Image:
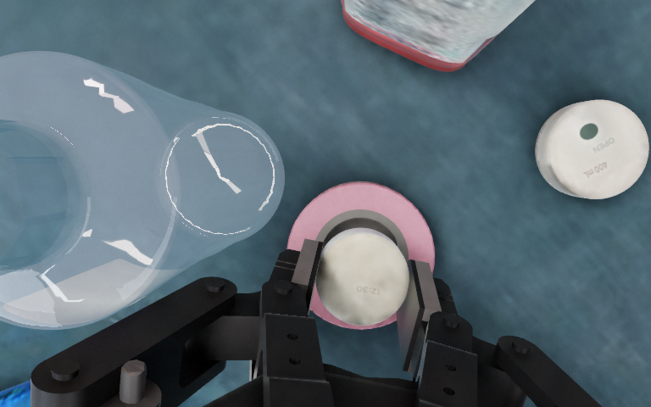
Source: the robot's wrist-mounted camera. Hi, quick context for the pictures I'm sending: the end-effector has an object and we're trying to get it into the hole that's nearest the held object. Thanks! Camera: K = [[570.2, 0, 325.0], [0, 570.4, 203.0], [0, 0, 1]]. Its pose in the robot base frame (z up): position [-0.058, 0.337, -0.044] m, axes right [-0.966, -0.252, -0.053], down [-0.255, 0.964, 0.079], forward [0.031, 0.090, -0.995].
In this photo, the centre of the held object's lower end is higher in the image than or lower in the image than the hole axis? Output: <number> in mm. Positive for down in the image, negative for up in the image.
-0.5
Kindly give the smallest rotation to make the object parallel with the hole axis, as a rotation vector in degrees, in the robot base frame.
[-2, 2, 0]
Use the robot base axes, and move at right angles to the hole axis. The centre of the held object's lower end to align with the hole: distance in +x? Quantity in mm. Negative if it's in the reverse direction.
-0.3
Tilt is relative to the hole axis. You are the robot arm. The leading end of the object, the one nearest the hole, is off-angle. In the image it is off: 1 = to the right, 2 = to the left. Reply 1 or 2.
2
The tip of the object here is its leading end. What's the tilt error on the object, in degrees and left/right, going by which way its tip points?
2° left
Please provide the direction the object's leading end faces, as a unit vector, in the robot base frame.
[0.03, 0.04, -1.00]
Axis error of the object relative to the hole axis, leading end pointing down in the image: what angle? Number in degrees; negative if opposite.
+2
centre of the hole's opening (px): (360, 257)
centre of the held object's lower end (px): (360, 270)
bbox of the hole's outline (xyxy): [320, 217, 400, 296]
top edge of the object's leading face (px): (360, 227)
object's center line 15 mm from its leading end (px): (362, 278)
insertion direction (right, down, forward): [0.05, -0.08, 1.00]
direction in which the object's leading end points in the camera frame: [0.01, -0.05, 1.00]
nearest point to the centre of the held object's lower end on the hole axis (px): (360, 272)
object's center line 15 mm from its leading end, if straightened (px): (360, 279)
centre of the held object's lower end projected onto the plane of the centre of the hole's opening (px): (359, 256)
